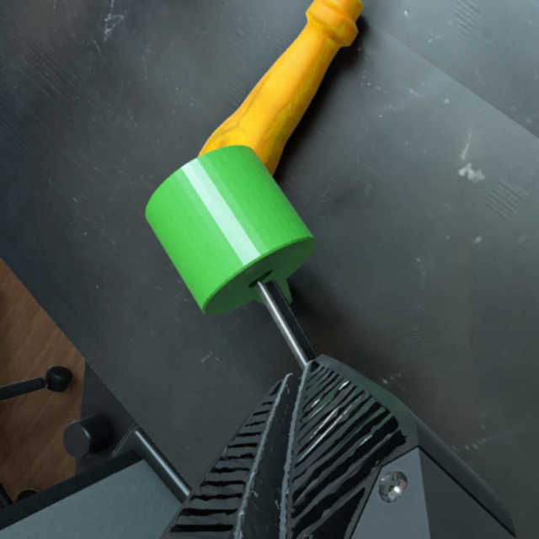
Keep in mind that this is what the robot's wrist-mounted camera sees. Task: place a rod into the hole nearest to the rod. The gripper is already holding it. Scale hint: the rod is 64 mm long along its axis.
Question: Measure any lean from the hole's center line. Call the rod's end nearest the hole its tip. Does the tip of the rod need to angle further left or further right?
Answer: Further left

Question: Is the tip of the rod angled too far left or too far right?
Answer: Too far right

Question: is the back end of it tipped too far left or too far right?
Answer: left

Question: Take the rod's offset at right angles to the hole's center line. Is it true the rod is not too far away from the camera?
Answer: Yes

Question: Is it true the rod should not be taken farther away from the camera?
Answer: No

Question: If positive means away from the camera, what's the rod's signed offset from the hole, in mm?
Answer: -9.2 mm
